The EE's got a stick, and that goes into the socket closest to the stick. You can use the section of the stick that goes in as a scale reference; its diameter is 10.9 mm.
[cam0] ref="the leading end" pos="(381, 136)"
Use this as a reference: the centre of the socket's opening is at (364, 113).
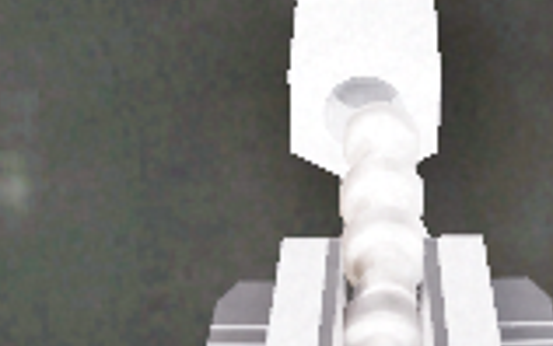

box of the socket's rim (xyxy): [322, 75, 405, 151]
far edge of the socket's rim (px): (364, 151)
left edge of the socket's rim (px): (322, 113)
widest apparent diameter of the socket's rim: 84 px
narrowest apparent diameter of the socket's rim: 75 px
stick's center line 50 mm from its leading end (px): (382, 332)
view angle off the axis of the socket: 25.4°
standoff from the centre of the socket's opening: 2.2 mm
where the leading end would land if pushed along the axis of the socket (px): (381, 129)

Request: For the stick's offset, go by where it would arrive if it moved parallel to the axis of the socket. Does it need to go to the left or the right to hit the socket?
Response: left

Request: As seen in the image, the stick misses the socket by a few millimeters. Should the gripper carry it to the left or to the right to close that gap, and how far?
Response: To the left, 2.4 mm

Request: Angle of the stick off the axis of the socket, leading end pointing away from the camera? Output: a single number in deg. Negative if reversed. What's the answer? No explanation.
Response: -0.5

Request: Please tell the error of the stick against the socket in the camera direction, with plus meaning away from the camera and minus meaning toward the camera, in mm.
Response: +2.4 mm

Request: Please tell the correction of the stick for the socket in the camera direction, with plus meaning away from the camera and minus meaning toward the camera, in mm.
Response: -2.4 mm
